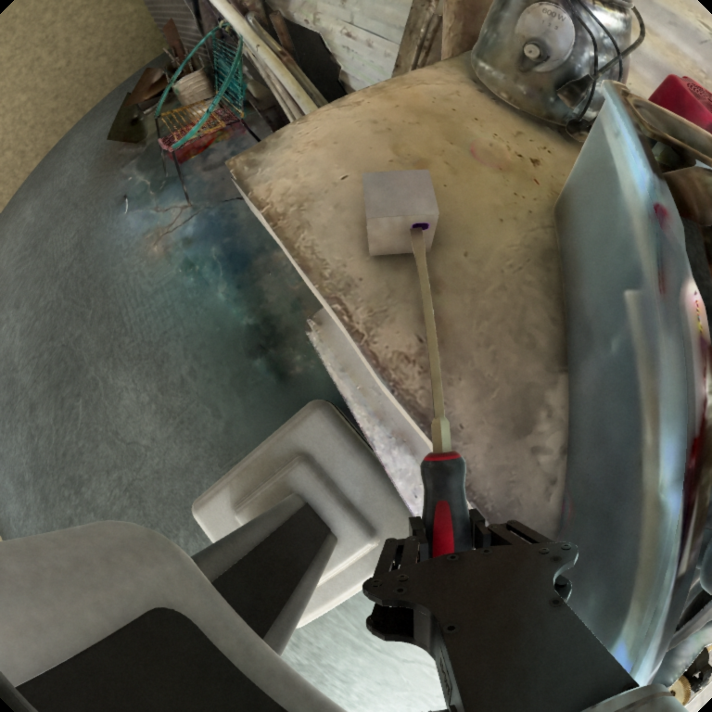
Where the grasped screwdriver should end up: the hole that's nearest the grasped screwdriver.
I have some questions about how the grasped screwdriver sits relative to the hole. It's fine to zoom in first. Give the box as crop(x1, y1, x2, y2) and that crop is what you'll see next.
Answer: crop(360, 190, 460, 290)
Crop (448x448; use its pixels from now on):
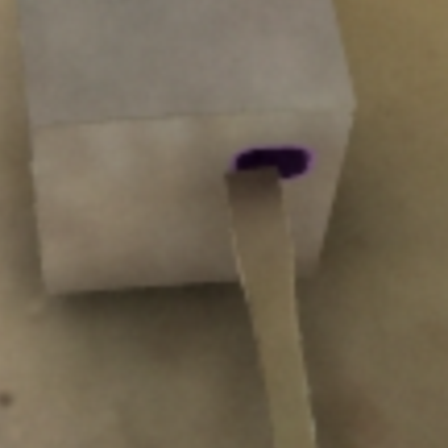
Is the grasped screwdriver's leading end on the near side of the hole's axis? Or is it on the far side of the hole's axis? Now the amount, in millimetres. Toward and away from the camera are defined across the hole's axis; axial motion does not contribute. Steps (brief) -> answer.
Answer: Leading end at [250, 171], hole at [272, 163]
Gap along the axis ≈ 0.6 mm
Pushed straight in, it lands at [250, 167]
Its miss has a component of 0.7 px to the far side
Scale that way ≈ 3.66 px/mm
Offset = 0.7 / 3.66 = 0.2 mm
Answer: Far side, 0.2 mm
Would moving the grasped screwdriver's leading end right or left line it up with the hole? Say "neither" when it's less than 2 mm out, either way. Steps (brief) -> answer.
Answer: Leading end at [250, 171], hole at [272, 163]
Gap along the axis ≈ 0.6 mm
Pushed straight in, it lands at [250, 167]
Its miss has a component of 22.7 px left
Scale that way ≈ 6.86 px/mm
Offset = 22.7 / 6.86 = 3.3 mm
Answer: Right
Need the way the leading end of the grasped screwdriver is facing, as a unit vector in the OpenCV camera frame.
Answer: [-0.07, -0.98, 0.20]
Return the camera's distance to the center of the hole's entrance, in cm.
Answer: 22.7 cm
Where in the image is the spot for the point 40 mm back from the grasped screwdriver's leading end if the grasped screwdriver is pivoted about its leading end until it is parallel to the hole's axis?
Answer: [290, 418]
